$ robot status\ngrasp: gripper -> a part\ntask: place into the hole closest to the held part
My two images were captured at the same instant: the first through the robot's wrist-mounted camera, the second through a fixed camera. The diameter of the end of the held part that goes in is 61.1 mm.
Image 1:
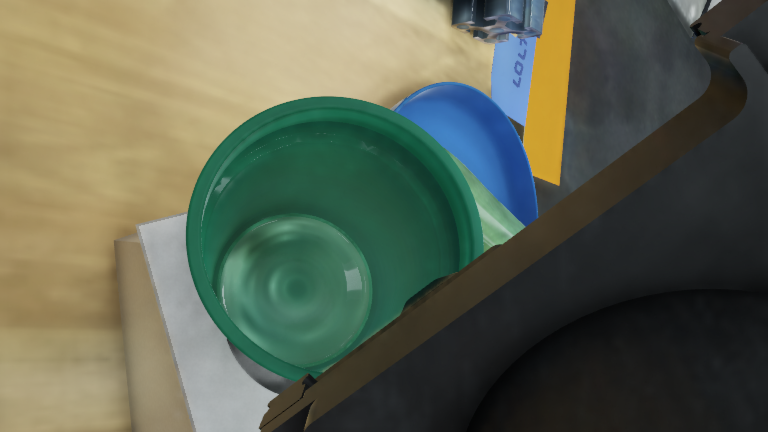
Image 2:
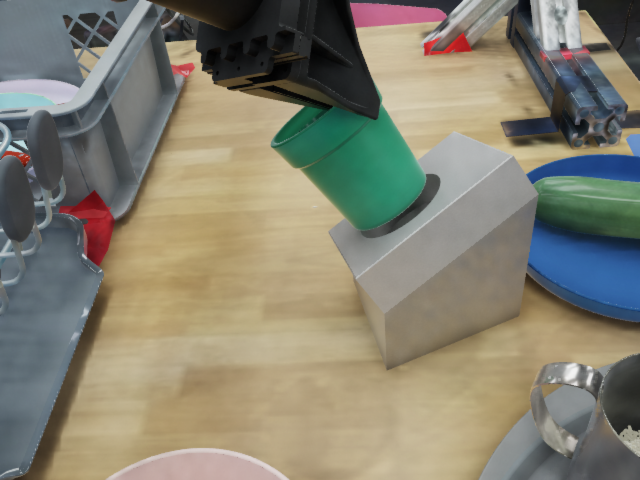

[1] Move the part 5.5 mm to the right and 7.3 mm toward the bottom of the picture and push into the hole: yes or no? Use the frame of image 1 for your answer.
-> Yes. It's already straight, so go ahead.
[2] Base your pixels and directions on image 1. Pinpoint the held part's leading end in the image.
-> [296, 289]
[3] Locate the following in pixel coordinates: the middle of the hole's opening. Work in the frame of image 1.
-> [310, 310]
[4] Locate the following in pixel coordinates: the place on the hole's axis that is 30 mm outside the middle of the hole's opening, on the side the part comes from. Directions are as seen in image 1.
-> [327, 299]
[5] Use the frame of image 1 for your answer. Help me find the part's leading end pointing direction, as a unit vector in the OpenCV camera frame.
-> [-0.26, 0.27, 0.93]
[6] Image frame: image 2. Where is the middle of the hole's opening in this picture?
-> [399, 205]
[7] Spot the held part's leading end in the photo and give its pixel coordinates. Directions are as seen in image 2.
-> [391, 203]
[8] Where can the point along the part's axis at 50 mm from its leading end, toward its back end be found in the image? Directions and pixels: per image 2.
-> [346, 144]
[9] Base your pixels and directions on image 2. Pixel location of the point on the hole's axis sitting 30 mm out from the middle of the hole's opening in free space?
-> [372, 170]
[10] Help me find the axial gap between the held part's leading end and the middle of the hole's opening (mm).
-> 0.9 mm
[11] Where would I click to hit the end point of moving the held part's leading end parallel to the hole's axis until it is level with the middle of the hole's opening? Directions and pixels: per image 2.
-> [392, 204]
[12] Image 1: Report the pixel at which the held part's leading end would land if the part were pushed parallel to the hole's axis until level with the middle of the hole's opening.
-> [296, 289]
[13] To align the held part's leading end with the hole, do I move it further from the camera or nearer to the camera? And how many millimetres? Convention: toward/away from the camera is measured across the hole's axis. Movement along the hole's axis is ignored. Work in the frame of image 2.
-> Nearer, 8.6 mm
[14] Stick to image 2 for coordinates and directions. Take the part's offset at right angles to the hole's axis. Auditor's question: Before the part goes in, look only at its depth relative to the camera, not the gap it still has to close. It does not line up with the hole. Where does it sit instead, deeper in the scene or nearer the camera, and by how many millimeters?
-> Deeper in the scene, 8.6 mm
